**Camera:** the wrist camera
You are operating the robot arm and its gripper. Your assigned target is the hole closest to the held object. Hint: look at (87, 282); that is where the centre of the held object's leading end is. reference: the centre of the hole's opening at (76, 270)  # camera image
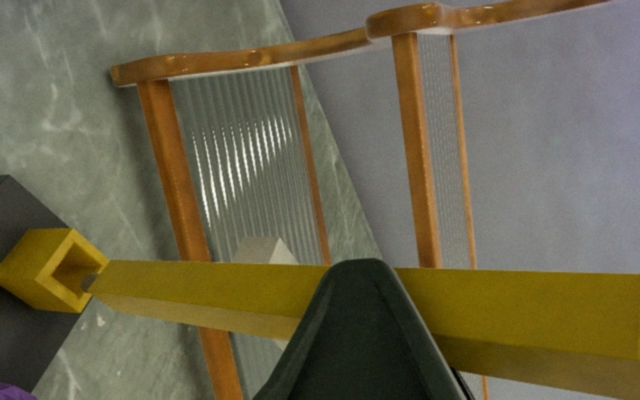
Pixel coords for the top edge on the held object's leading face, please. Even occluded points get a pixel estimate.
(88, 274)

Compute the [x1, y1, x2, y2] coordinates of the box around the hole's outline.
[50, 242, 101, 298]

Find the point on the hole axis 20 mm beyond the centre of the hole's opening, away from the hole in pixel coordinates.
(109, 272)

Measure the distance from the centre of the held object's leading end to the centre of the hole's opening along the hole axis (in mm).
12 mm

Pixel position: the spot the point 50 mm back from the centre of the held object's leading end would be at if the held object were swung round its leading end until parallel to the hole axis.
(182, 287)

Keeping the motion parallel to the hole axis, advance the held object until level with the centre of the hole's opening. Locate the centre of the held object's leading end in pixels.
(67, 281)

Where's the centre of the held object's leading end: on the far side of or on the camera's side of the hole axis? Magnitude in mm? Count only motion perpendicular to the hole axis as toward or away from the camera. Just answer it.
camera's side, 4 mm

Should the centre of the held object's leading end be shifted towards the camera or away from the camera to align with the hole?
away

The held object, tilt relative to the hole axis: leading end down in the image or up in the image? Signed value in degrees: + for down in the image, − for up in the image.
-1.0

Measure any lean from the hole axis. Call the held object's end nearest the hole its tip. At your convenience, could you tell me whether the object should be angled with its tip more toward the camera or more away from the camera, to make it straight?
Toward

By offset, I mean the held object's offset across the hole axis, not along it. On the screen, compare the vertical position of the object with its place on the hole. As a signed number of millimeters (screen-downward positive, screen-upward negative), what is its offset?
+5 mm
